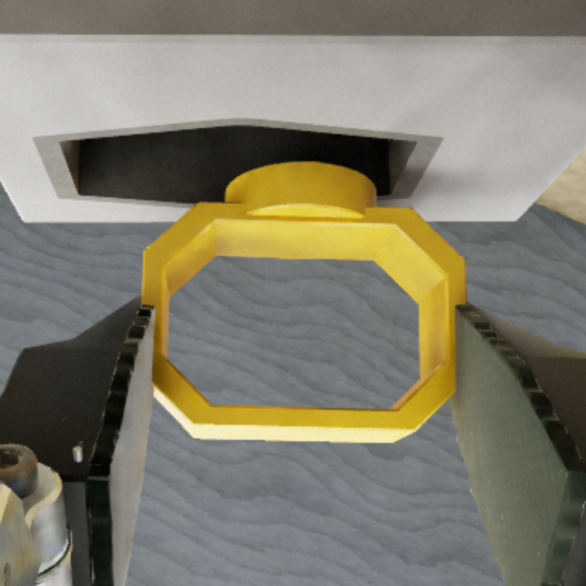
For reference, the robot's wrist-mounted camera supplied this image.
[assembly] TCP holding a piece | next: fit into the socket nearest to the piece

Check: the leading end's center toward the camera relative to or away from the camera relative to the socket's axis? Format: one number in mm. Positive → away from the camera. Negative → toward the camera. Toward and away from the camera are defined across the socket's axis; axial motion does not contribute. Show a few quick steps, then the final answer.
Leading end at [300, 193], socket at [236, 170]
Gap along the axis ≈ 1.5 mm
Pushed straight in, it lands at [299, 185]
Its miss has a component of 17.2 px away from the camera
Scale that way ≈ 2.8 px/mm
Offset = 17.2 / 2.8 = 6.1 mm
Answer: 6.1
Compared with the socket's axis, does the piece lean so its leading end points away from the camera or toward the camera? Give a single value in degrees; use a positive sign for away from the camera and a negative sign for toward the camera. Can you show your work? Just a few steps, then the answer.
Leading end at [300, 193]
30 mm back along its center line: [298, 377]
If it were straight, that would be at [305, 376]
The difference has a component of 0.8 px away from the camera
At about 1.34 px/mm, that's 0.8 / 1.34 = 0.6 mm
Its rear end leans asin(0.6 / 30) = 1° that way, so its leading end points toward the camera
Answer: -1
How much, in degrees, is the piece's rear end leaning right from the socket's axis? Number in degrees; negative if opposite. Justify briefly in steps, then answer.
Leading end at [300, 193]
30 mm back along its center line: [298, 377]
If it were straight, that would be at [305, 376]
The difference has a component of 6.5 px left
At about 6.51 px/mm, that's 6.5 / 6.51 = 1.0 mm
Its rear end leans asin(1.0 / 30) = 2° that way, so its leading end points right
Answer: -2
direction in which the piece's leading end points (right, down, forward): [0.02, -0.99, 0.16]
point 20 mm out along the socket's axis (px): [238, 294]
